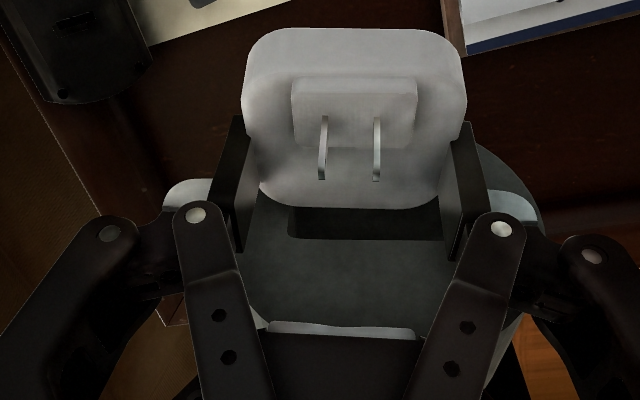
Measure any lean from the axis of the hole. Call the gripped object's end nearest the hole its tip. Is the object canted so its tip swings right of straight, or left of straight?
Left
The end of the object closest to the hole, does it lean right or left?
It leans left.
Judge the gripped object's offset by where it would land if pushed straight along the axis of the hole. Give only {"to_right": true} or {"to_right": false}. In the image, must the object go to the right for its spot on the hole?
{"to_right": true}
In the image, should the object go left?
No
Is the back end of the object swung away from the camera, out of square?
No
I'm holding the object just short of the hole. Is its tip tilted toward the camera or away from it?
Away from the camera.
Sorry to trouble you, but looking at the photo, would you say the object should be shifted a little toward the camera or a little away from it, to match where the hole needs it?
toward
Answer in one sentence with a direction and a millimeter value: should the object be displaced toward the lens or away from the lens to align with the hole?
It should be displaced 9.6 mm toward the lens.
